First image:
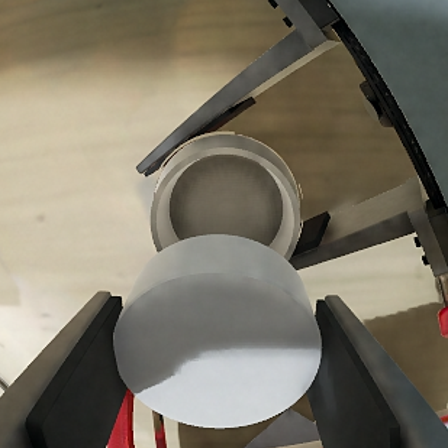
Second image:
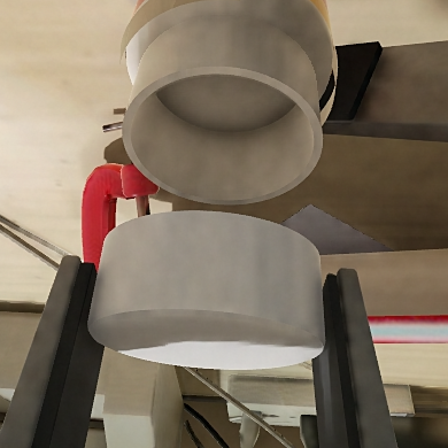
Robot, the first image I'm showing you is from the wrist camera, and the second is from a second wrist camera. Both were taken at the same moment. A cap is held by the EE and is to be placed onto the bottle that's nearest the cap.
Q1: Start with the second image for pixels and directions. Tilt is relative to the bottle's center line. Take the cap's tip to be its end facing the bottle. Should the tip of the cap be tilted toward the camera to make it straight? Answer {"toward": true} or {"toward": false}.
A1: {"toward": false}
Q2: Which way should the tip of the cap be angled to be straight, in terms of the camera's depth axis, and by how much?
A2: Away from the camera, 9°
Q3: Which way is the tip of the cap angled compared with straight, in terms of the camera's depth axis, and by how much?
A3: Toward the camera, 9°
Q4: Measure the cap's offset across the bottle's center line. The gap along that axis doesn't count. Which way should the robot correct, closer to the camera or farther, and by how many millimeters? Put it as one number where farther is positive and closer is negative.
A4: -25 mm
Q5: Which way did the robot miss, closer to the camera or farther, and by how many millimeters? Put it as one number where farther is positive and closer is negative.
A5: +25 mm
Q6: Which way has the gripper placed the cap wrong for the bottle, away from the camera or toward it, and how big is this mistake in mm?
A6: Away from the camera, 25 mm.
